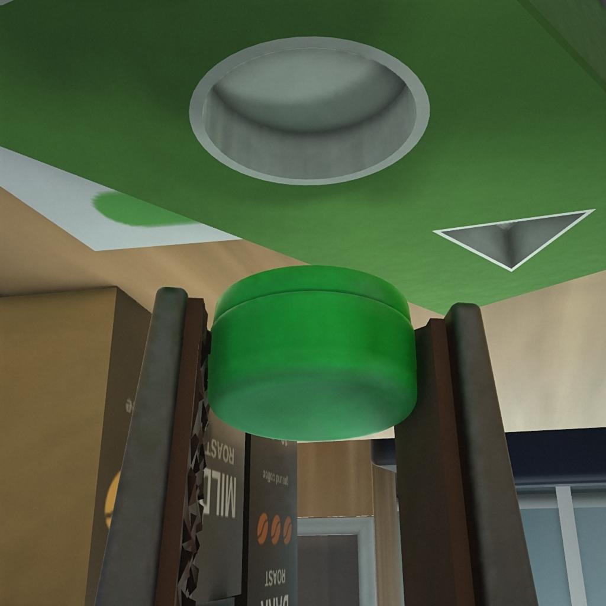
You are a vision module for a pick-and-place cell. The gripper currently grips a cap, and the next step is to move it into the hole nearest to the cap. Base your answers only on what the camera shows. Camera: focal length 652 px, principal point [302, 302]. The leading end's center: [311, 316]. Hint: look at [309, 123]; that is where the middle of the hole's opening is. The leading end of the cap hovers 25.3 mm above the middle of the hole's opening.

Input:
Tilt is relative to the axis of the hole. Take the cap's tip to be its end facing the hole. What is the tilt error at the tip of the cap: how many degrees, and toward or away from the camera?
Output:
8° away from the camera
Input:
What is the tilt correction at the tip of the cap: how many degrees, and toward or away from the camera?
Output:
8° toward the camera
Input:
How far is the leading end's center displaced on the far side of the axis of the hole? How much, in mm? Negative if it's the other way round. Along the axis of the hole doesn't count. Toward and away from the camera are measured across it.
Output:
12.9
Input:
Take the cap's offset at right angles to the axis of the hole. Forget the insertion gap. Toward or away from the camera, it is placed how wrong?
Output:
Too far away from the camera
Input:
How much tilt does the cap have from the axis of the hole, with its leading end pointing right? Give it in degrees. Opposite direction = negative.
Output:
0
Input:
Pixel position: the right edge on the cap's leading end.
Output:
[408, 316]
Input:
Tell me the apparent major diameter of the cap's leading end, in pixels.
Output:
195 px
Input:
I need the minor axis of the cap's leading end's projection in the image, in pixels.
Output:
91 px
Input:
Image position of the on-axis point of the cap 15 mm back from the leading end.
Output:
[312, 411]
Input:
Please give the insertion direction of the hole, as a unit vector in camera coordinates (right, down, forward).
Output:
[-0.01, -0.94, 0.35]
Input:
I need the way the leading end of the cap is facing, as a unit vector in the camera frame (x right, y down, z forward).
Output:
[0.00, -0.88, 0.48]
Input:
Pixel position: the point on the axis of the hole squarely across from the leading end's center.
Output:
[311, 284]
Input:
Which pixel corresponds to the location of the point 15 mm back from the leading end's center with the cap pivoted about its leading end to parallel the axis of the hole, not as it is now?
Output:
[312, 415]
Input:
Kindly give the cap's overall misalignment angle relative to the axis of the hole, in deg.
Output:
8°
